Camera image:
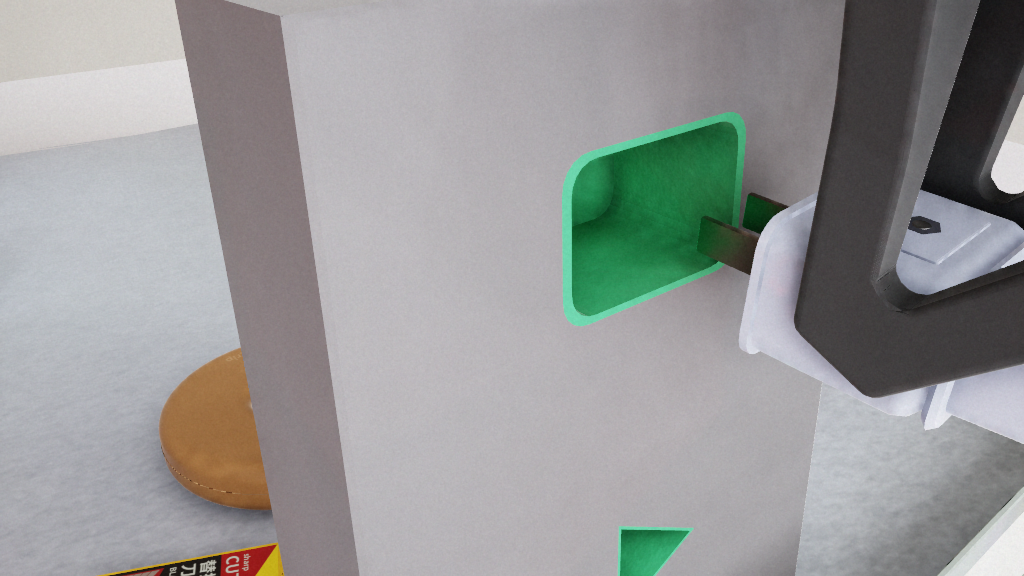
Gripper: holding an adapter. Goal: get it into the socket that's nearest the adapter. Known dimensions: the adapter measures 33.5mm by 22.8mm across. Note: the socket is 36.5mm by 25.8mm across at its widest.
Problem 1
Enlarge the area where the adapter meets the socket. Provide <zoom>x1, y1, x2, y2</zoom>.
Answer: <zoom>470, 0, 910, 440</zoom>
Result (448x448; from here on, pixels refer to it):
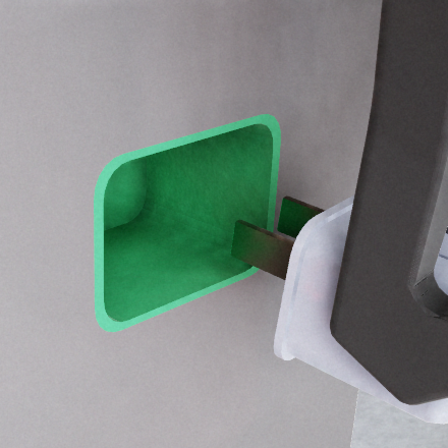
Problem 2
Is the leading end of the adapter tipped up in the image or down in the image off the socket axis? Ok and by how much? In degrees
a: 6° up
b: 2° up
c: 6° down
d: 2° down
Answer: b
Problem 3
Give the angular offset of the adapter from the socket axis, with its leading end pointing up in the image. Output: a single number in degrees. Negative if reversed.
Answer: 2
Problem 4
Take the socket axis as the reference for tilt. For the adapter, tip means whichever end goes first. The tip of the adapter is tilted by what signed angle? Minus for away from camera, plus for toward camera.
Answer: +9°
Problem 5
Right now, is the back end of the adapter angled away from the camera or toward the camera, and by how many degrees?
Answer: Away from the camera, 9 degrees
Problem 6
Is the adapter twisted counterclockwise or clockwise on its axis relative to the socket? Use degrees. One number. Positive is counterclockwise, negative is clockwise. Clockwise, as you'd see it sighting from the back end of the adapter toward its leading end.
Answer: 0
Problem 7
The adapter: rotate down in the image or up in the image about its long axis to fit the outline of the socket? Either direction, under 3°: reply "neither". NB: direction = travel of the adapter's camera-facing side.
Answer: neither
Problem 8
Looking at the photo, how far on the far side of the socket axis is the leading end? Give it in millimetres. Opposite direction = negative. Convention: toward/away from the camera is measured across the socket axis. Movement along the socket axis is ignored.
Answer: 11
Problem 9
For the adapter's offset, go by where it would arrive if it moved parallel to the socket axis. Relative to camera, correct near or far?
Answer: Near
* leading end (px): (258, 224)
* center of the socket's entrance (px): (192, 221)
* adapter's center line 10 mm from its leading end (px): (312, 247)
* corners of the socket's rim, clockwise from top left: (103, 168), (275, 117), (263, 263), (103, 330)
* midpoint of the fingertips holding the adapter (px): (419, 312)
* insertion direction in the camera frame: [-0.61, -0.34, 0.72]
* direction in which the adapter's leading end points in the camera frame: [-0.69, -0.39, 0.60]
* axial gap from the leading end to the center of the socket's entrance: 4 mm
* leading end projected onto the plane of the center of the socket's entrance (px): (238, 217)
